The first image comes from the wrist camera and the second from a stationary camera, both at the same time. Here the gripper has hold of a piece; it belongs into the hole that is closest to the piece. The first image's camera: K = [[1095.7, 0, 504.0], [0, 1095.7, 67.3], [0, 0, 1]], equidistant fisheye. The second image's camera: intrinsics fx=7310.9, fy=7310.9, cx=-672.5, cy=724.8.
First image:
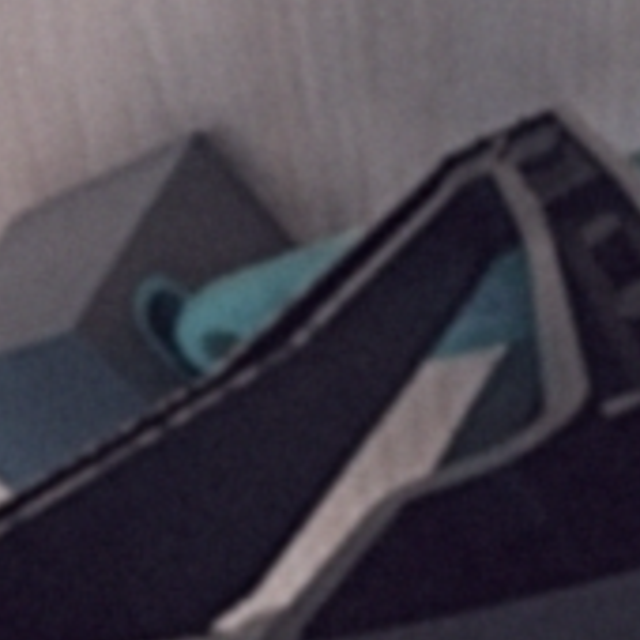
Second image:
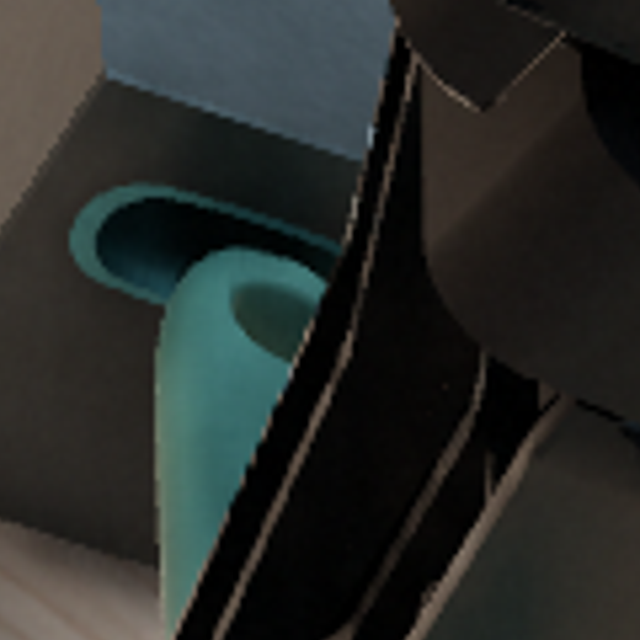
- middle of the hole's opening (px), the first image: [195, 345]
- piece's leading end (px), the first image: [194, 347]
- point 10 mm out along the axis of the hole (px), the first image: [252, 329]
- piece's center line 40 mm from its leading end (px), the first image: [468, 276]
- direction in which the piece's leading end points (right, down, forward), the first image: [-0.83, 0.32, 0.45]
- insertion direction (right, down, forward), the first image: [-0.83, 0.35, 0.44]
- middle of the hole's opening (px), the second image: [224, 265]
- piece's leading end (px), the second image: [258, 271]
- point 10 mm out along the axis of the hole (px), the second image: [235, 371]
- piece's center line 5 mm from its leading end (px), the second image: [263, 322]
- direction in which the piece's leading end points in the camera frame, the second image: [0.02, -0.69, 0.73]
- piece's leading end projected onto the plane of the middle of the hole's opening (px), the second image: [255, 250]
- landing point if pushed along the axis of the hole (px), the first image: [183, 350]
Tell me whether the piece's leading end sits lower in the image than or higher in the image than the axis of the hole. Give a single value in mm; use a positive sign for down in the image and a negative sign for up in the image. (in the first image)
0
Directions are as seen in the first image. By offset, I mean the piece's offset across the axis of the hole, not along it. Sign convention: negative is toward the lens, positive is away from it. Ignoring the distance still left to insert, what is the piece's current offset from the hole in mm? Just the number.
-2
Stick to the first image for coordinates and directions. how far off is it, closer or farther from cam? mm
closer, 2 mm
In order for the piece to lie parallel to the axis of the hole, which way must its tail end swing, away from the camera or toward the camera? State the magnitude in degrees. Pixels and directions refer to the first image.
away, 1 degree
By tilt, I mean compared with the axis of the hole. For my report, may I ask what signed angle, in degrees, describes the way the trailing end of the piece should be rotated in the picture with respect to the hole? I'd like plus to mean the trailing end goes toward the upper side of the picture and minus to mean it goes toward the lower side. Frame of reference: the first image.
+2°
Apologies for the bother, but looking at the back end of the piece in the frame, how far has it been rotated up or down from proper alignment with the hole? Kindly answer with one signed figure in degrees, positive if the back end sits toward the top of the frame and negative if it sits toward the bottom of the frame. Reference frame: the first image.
-2°
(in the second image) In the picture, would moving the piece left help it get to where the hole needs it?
Yes
